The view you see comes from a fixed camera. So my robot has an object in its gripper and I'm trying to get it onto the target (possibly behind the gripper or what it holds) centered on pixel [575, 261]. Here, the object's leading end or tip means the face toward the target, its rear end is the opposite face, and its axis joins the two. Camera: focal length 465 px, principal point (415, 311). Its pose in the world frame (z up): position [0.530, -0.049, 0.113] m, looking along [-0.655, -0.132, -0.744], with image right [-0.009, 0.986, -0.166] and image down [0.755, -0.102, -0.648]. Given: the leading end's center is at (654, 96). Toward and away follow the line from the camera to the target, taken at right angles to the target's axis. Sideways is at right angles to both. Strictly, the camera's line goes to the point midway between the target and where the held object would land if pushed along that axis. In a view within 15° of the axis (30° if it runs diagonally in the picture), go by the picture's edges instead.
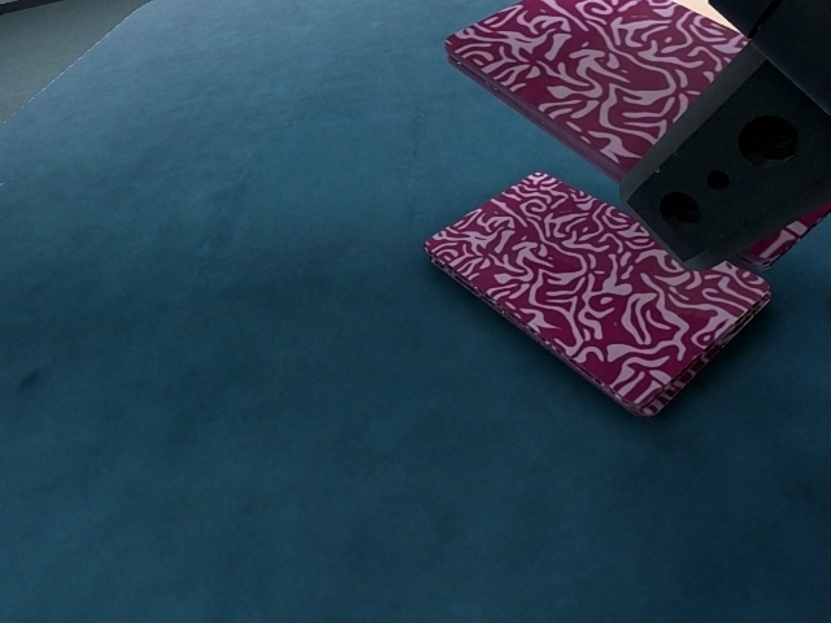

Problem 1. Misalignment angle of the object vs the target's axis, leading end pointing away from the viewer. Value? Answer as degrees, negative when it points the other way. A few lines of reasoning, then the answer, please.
Leading end at (654, 96)
10 mm back along its center line: (673, 54)
If it were straight, that would be at (664, 50)
The difference has a component of 2.6 px toward the viewer
At about 1.97 px/mm, that's 2.6 / 1.97 = 1.3 mm
Its rear end leans asin(1.3 / 10) = 7° that way, so its leading end points away from the viewer
Answer: 7

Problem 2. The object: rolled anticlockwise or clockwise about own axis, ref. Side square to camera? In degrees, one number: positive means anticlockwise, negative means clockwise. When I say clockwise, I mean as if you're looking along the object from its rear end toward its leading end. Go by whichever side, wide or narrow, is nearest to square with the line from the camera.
-24

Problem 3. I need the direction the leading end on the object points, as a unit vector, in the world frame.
[-0.19, -0.14, -0.97]

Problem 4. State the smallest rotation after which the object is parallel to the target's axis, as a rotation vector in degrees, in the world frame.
[8, -11, 0]

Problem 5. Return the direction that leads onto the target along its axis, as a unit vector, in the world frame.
[0.00, 0.00, -1.00]

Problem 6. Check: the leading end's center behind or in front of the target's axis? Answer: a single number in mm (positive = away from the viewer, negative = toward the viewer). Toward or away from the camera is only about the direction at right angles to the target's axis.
7.3

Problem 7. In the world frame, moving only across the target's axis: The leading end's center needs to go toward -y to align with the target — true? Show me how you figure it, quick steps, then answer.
Move to the right ≈ -12.5 mm, along [0.34, 0.94, 0.00]
Move away from the viewer ≈ -7.3 mm, along [-0.94, 0.34, 0.00]
y: -12.5 × 0.94 + -7.3 × 0.34 = -14.2 mm
Answer: yes

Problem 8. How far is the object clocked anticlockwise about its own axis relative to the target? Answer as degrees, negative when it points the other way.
0

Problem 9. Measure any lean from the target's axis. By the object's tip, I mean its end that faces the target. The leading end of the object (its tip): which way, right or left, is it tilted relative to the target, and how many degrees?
Left, 11°

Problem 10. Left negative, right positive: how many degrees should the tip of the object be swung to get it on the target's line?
11°
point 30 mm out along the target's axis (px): (585, 178)
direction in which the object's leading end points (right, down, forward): [0.03, 0.50, 0.86]
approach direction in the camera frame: [0.17, 0.65, 0.74]
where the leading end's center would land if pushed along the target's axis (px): (620, 250)
